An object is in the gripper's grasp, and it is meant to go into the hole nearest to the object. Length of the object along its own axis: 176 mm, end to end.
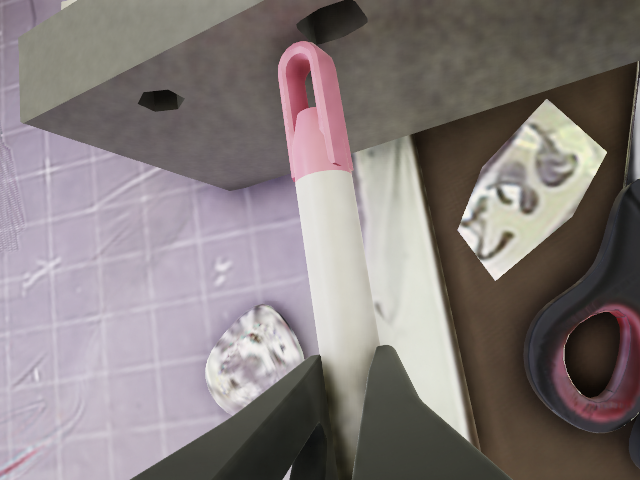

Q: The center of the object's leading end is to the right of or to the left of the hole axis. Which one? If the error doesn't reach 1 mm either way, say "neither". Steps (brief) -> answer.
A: Leading end at (303, 48), hole at (332, 23)
Gap along the axis ≈ 3.2 mm
Pushed straight in, it lands at (301, 36)
Its miss has a component of 32.6 px left
Scale that way ≈ 4.26 px/mm
Offset = 32.6 / 4.26 = 7.7 mm
Answer: Left

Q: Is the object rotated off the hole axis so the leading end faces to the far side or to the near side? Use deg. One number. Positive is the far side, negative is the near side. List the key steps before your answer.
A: Leading end at (303, 48)
50 mm back along its center line: (335, 254)
If it were straight, that would be at (334, 254)
The difference has a component of 0.2 px to the far side
At about 0.79 px/mm, that's 0.2 / 0.79 = 0.3 mm
Its back end leans asin(0.3 / 50) = 0° that way
Answer: 0

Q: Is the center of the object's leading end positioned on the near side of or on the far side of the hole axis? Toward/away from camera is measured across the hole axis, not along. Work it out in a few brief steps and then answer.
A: Leading end at (303, 48), hole at (332, 23)
Gap along the axis ≈ 3.2 mm
Pushed straight in, it lands at (301, 36)
Its miss has a component of 7.6 px to the far side
Scale that way ≈ 2.59 px/mm
Offset = 7.6 / 2.59 = 2.9 mm
Answer: Far side
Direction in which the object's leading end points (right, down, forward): [-0.15, -0.97, 0.20]
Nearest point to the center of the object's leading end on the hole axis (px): (334, 35)
